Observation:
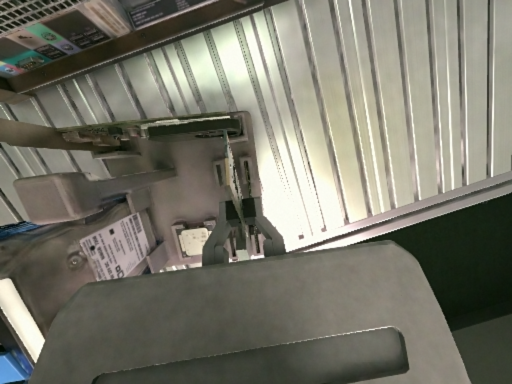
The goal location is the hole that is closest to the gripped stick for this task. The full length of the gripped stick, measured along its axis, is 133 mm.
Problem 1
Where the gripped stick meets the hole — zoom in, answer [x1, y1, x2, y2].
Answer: [160, 130, 290, 260]
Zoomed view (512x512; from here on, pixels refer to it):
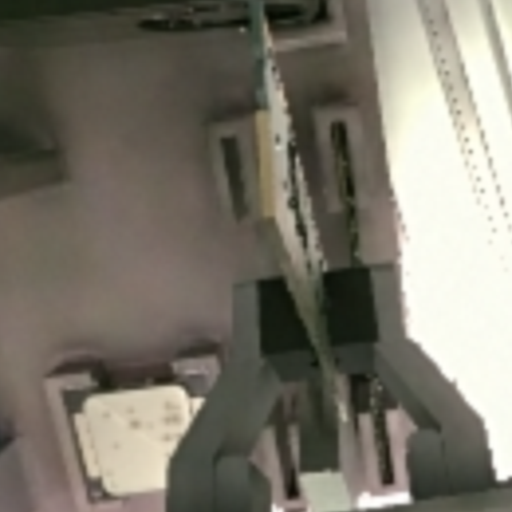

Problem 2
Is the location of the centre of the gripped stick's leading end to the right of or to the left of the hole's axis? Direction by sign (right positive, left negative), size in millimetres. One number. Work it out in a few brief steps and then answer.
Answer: Leading end at (340, 369), hole at (315, 386)
Gap along the axis ≈ 5.2 mm
Pushed straight in, it lands at (342, 378)
Its miss has a component of 28.6 px right
Scale that way ≈ 3.26 px/mm
Offset = 28.6 / 3.26 = 8.8 mm
So: 8.8

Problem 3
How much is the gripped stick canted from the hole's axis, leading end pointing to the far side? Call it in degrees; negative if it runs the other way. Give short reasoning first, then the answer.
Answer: If it were straight, the gripped stick would be seen about 32° from end-on
It's seen about 13° from end-on
Its back end leans 32 - 13 = 19° to the near side, so its leading end points to the far side
So: 19
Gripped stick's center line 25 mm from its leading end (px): (334, 348)
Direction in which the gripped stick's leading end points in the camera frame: [0.01, 0.41, 0.91]
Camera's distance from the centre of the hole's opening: 20.1 cm
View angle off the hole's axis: 31°
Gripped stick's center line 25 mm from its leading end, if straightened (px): (328, 322)
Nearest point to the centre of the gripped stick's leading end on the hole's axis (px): (312, 378)
